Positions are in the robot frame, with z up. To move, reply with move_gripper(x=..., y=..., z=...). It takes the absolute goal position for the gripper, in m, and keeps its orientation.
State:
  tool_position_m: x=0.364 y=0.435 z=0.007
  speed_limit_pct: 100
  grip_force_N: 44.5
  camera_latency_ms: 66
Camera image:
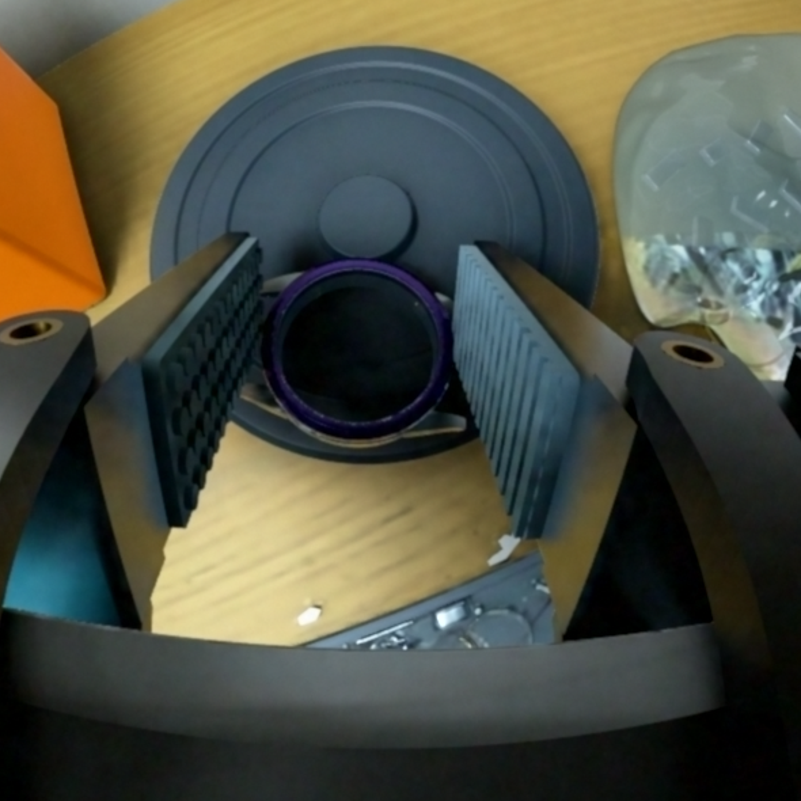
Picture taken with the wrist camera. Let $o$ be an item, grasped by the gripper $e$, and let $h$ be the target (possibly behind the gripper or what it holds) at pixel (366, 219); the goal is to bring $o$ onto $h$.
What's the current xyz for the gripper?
x=0.364 y=0.435 z=0.007
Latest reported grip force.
44.5 N
